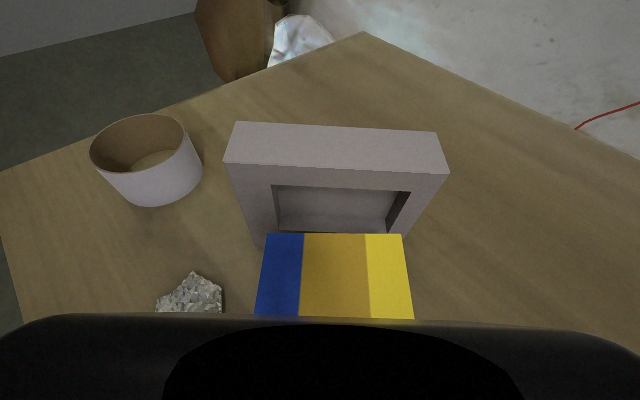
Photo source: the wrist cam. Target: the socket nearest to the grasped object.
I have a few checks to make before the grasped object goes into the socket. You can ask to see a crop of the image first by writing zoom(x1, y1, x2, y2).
zoom(240, 160, 480, 400)
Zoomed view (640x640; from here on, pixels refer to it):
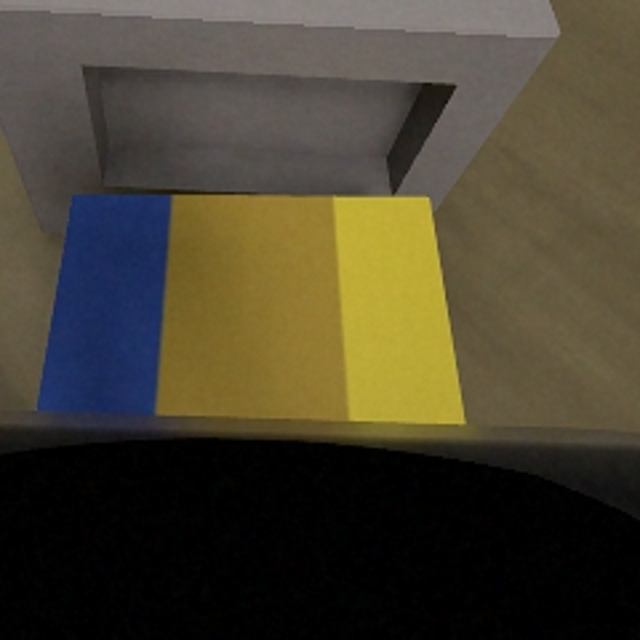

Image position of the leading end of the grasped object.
(249, 241)

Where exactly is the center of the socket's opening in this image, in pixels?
(258, 141)

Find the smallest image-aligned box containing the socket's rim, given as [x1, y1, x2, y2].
[81, 65, 458, 199]

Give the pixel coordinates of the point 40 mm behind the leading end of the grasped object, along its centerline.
(248, 401)

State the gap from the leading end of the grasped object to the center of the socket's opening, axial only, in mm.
18.3 mm

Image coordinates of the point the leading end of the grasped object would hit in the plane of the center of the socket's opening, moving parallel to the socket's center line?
(248, 181)

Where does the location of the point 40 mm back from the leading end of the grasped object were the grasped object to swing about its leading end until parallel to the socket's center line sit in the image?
(249, 400)

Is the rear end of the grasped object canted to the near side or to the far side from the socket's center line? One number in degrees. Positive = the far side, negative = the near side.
+1

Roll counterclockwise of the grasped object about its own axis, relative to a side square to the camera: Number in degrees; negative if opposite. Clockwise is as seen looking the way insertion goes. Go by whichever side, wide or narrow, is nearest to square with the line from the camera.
+1

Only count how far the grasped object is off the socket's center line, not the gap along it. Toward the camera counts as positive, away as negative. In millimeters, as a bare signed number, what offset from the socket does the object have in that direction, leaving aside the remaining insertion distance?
-21.1

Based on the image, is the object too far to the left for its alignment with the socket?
Yes

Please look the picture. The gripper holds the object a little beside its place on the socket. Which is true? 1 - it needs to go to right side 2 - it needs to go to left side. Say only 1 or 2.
1

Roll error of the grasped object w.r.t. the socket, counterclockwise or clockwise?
Counterclockwise

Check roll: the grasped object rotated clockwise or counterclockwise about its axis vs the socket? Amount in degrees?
Counterclockwise, 6 degrees

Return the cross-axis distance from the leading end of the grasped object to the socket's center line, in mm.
21.3 mm
